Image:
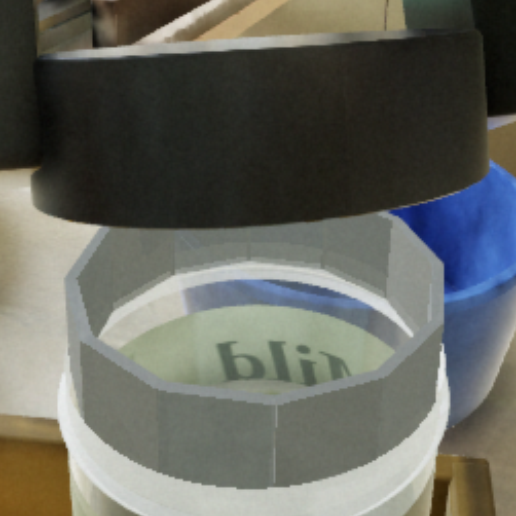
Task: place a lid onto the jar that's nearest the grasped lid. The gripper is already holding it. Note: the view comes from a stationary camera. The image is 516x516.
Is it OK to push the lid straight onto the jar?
No. Swing the lid's top 5 degrees right and 18 degrees toward the camera, pivoting on its leading end. Then push it straight on.
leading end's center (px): (264, 176)
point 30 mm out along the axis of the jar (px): (266, 35)
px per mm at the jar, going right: 8.3
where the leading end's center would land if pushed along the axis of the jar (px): (262, 269)
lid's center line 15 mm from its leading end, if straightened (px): (268, 55)
